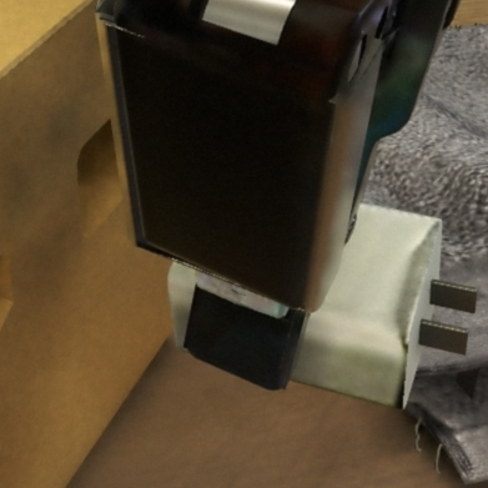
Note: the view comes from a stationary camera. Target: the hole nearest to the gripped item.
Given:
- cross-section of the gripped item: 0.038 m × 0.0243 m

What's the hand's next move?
Tilt the gripped item's rear end 6° toward the bottom of the picture, pivoting on its leading end. Move the gripped item 0.0177 m toward the top of the picture. Then slide it straight in.
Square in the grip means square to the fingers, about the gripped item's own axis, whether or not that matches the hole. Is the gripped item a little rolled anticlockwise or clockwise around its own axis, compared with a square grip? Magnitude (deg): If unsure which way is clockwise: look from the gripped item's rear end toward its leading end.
2° anticlockwise
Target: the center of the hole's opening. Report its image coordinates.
(123, 153)
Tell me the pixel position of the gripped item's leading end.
(198, 261)
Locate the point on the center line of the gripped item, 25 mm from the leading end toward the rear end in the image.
(310, 286)
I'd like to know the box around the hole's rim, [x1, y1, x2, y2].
[76, 63, 162, 248]
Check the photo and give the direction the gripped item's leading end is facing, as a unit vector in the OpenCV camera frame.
[-0.91, -0.16, 0.39]
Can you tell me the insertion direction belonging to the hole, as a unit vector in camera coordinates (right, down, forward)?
[-0.88, -0.26, 0.39]
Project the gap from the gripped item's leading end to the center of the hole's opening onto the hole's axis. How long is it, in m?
0.0247 m
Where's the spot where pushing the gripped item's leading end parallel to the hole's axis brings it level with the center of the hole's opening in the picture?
(99, 228)
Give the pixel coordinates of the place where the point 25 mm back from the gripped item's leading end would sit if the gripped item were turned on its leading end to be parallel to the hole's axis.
(308, 298)
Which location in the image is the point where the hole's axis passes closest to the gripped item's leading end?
(222, 183)
